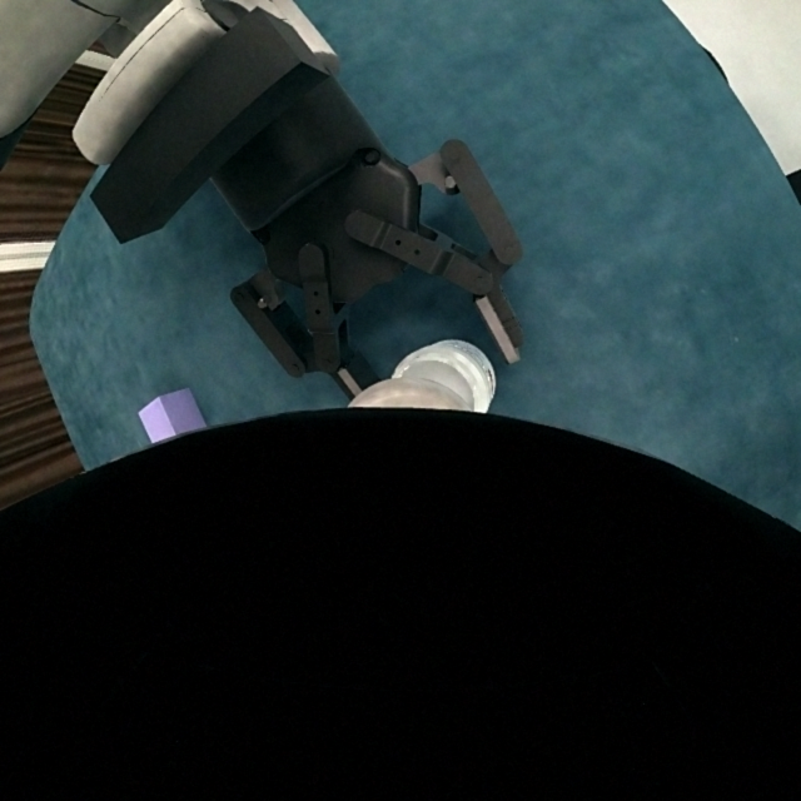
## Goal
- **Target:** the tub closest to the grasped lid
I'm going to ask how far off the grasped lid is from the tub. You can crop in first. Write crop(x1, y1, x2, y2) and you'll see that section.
crop(280, 320, 530, 570)
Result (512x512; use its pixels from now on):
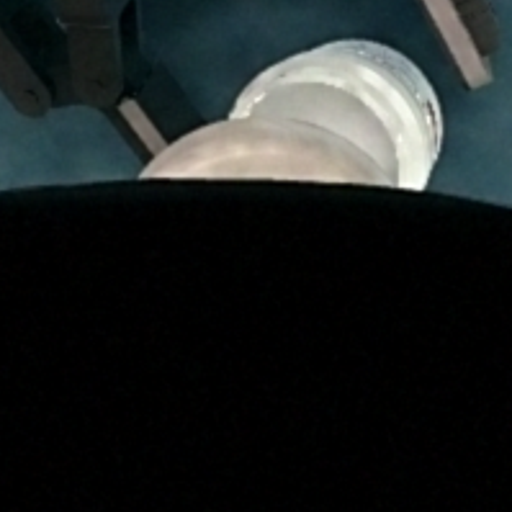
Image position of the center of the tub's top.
(310, 170)
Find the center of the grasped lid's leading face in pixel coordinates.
(263, 260)
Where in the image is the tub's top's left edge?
(219, 161)
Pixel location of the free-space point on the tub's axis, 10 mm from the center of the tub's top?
(298, 182)
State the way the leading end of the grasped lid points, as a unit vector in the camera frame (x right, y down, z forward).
[0.02, -0.32, 0.95]
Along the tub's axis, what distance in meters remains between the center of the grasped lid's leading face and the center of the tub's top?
0.0397 m
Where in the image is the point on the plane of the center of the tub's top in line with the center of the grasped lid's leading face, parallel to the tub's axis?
(319, 198)
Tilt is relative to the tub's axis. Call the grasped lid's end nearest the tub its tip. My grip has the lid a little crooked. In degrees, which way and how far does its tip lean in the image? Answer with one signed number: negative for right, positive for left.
18.7°
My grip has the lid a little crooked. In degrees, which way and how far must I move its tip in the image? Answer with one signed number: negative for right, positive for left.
-18.7°
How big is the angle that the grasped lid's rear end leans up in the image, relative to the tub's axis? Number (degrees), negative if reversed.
-3.2
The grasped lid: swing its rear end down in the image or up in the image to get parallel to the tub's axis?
up
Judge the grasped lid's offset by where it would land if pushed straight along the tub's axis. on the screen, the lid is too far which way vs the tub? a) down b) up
a
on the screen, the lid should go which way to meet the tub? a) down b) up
b
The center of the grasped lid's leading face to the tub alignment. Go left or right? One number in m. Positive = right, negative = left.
-0.0022
